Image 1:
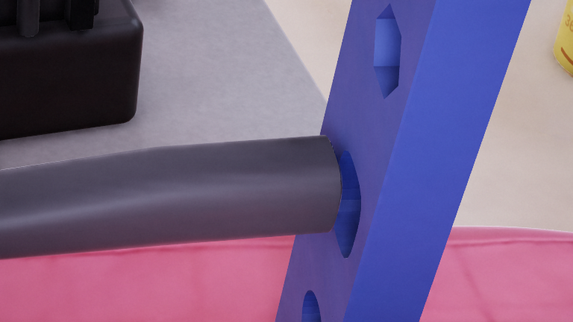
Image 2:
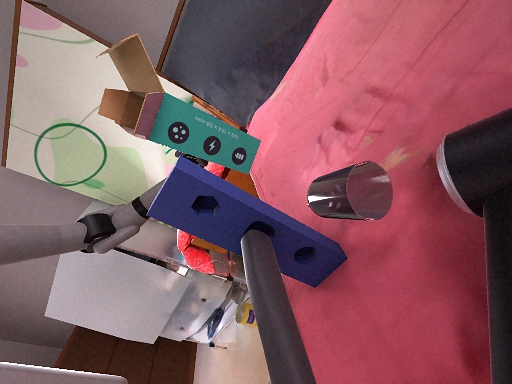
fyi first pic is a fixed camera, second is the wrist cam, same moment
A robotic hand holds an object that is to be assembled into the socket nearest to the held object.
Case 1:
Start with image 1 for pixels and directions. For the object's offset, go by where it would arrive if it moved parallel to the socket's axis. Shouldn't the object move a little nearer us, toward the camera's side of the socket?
Yes
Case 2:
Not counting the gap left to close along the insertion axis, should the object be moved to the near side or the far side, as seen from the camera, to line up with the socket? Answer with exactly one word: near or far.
near
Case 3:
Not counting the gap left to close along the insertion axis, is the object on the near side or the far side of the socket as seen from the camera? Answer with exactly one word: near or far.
far
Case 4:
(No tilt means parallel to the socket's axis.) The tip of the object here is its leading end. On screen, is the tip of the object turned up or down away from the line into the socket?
up
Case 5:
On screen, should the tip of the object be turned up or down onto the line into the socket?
down
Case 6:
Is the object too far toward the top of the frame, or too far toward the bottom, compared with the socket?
Too far toward the top
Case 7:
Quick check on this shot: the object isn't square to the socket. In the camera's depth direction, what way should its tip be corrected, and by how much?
Toward the camera, 3°
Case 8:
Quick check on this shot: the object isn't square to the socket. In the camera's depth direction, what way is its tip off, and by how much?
Away from the camera, 3°
